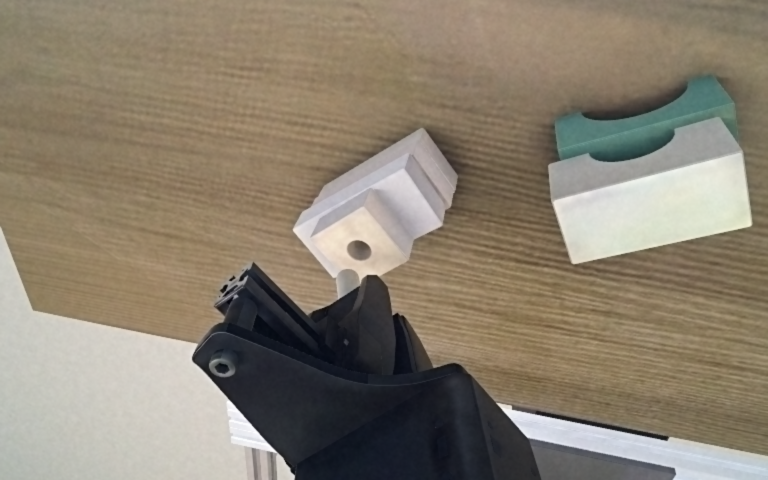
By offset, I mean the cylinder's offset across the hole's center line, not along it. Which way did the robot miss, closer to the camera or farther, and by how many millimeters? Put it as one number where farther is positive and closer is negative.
+2.1 mm
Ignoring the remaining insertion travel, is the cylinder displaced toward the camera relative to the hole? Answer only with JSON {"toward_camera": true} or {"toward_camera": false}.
{"toward_camera": false}
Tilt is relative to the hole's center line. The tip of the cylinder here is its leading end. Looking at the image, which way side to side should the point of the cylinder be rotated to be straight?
Right
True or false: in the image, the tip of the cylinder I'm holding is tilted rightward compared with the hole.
False
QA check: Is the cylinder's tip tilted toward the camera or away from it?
The tip is tilted 18° away from the camera.
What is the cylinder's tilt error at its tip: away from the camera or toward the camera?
The tip is off by 18° away from the camera.
